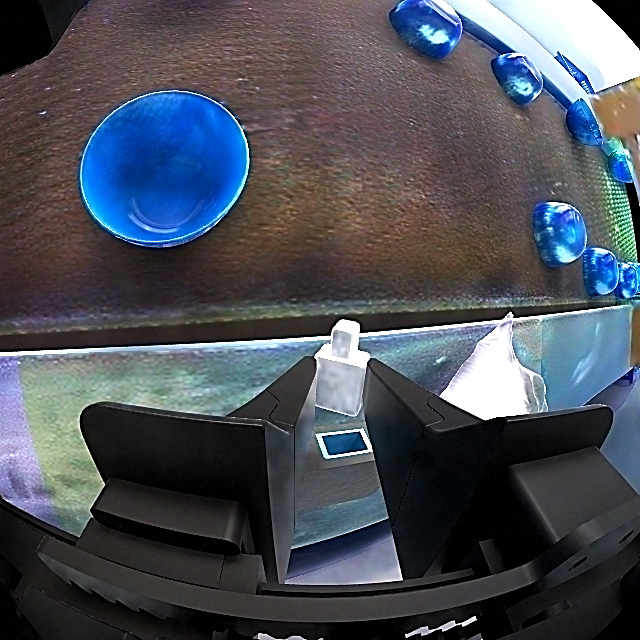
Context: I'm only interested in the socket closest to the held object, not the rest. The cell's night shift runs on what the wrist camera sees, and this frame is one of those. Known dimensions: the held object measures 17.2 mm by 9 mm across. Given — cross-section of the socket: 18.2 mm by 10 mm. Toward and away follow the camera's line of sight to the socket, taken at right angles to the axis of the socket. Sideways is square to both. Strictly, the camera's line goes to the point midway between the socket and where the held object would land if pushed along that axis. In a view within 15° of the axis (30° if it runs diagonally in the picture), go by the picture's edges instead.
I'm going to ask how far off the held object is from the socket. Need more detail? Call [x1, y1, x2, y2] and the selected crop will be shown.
[210, 310, 430, 530]
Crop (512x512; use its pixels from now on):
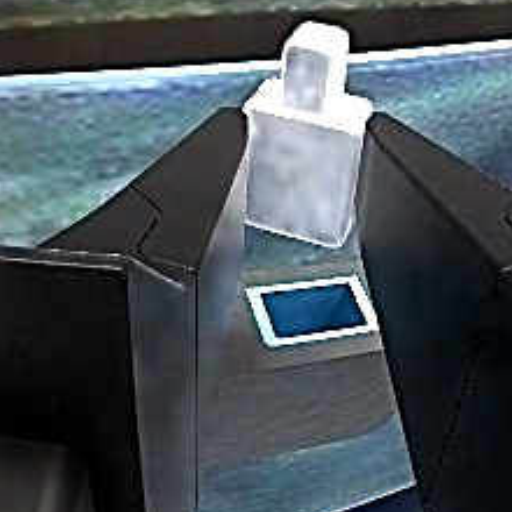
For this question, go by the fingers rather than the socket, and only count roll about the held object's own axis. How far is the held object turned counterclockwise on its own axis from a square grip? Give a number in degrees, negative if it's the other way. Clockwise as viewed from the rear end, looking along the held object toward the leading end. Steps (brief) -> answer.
Across its leading end, its midline runs from (247, 207) to (349, 235)
Square in the fingers, that would run from (242, 219) to (351, 222)
So it's rolled about 23° clockwise
Answer: -23
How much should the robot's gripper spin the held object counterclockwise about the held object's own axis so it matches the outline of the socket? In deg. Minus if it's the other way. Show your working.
Across its leading end, its midline runs from (247, 207) to (349, 235)
Matched to the socket, that would run from (245, 230) to (346, 212)
So it's rolled about 41° clockwise
Answer: 41
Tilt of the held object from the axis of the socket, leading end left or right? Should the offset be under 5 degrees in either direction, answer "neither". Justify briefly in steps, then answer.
Leading end at (297, 221)
30 mm back along its center line: (314, 48)
If it were straight, that would be at (361, 73)
The difference has a component of 55.0 px left
At about 7.36 px/mm, that's 55.0 / 7.36 = 7.5 mm
Its rear end leans asin(7.5 / 30) = 14° that way, so its leading end points right
Answer: right
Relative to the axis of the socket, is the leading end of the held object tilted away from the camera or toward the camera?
toward
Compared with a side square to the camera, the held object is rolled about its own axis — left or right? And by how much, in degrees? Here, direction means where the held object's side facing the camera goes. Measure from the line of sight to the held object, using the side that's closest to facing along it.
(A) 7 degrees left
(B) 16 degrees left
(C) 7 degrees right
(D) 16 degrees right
B
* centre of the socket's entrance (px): (314, 309)
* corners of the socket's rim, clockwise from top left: (258, 292), (348, 282), (368, 325), (276, 339)
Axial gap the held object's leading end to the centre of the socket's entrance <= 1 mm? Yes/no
no
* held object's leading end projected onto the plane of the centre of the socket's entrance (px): (262, 297)
